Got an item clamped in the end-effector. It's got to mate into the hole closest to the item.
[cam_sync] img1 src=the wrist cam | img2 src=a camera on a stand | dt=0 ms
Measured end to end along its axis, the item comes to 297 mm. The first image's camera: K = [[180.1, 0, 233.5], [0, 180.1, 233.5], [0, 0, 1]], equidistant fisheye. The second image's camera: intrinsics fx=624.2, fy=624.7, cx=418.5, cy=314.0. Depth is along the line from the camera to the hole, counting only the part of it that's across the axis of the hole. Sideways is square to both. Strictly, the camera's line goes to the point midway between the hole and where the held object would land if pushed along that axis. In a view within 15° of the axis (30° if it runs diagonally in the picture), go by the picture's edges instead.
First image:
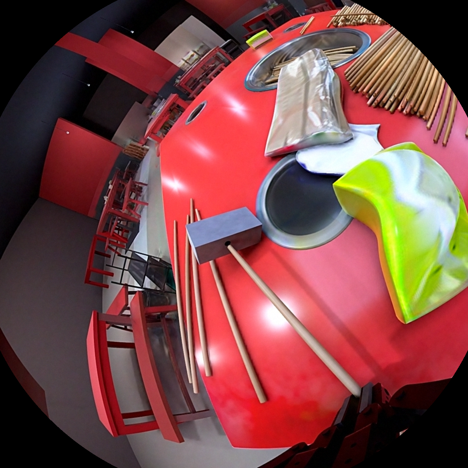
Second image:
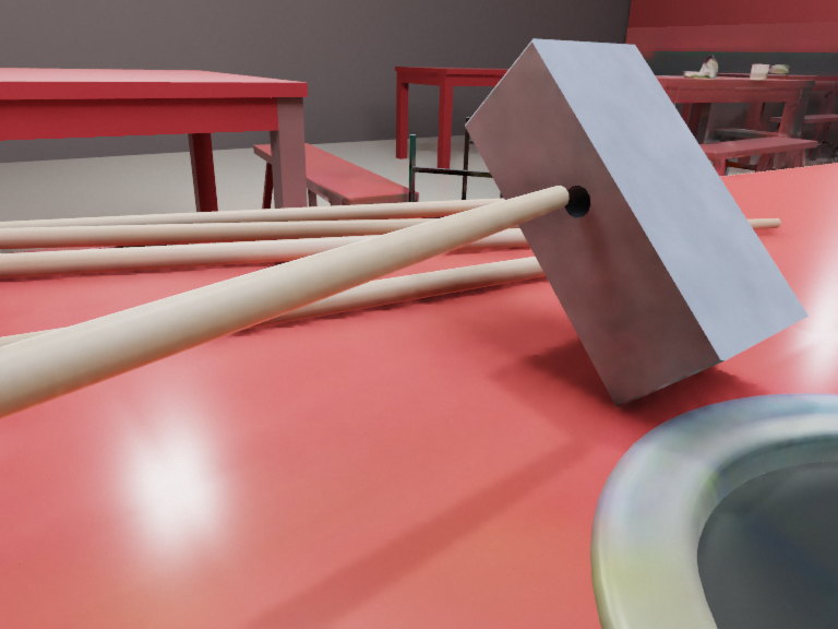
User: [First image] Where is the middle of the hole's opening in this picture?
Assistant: (227, 243)
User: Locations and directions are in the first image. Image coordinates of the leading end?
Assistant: (229, 246)
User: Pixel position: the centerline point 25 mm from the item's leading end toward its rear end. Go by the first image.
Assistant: (243, 263)
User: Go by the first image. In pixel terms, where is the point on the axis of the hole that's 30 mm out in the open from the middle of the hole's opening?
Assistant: (241, 265)
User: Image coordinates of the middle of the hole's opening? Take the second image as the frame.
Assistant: (577, 201)
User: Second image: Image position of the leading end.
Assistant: (561, 196)
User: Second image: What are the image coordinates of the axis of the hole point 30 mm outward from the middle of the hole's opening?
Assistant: (466, 221)
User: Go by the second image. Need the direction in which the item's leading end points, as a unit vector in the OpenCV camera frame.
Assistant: [0.73, -0.31, 0.61]
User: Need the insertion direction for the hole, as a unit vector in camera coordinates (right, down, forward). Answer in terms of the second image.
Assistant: [0.78, -0.22, 0.59]
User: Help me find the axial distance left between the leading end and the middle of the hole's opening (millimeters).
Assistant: 5.8
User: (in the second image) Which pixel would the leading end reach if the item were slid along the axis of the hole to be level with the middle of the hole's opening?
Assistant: (580, 192)
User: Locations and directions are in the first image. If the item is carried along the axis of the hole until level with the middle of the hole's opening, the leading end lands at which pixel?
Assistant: (226, 242)
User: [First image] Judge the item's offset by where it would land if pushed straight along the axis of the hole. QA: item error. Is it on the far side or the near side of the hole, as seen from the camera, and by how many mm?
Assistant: Near side, 2.0 mm
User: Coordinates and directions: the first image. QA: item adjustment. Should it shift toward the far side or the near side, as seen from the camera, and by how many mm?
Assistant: Far side, 2.0 mm
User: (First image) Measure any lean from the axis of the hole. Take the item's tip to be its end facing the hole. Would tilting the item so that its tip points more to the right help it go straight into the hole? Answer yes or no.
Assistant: yes
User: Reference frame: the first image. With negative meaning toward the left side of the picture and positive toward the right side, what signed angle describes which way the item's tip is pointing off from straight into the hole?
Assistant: -6°
